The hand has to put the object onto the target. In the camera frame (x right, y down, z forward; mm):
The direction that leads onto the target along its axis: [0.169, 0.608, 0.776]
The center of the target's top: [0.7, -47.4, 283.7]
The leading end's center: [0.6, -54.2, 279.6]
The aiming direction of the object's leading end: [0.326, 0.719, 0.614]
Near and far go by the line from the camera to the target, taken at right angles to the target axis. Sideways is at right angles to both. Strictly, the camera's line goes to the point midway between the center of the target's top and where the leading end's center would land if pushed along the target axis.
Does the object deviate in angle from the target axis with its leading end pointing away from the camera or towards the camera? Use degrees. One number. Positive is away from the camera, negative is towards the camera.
-12
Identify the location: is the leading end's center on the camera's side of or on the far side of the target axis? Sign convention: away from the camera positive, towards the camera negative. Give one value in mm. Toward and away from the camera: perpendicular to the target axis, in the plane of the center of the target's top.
+3
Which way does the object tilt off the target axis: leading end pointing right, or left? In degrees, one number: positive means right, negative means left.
+8
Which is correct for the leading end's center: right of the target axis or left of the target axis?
Right
